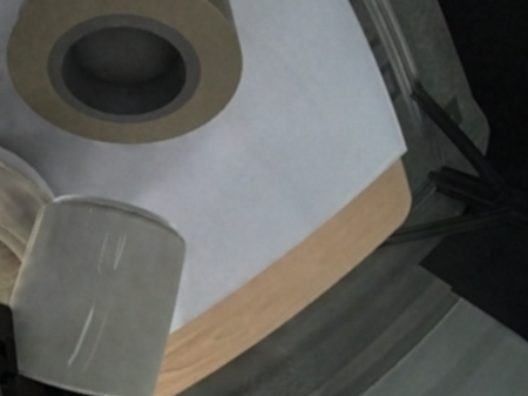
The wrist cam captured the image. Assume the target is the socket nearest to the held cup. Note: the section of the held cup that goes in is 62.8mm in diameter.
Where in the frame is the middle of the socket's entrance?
(123, 75)

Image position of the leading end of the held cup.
(115, 220)

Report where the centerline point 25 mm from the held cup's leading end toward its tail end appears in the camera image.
(100, 278)

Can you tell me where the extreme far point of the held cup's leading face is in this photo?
(116, 236)

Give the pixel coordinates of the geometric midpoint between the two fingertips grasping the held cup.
(9, 312)

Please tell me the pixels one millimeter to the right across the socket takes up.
1.9

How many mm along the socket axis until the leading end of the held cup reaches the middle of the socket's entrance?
83 mm

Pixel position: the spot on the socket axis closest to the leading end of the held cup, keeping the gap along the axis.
(115, 220)

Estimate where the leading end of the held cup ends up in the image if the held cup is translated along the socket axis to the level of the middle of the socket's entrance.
(123, 76)

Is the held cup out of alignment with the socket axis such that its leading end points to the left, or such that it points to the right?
Right

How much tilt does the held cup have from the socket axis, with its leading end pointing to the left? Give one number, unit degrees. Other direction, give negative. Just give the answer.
-10

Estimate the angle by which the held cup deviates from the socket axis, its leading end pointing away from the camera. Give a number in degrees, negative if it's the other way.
-10

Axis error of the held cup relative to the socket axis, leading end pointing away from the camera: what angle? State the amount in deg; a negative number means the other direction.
-10

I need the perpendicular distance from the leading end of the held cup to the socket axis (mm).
1
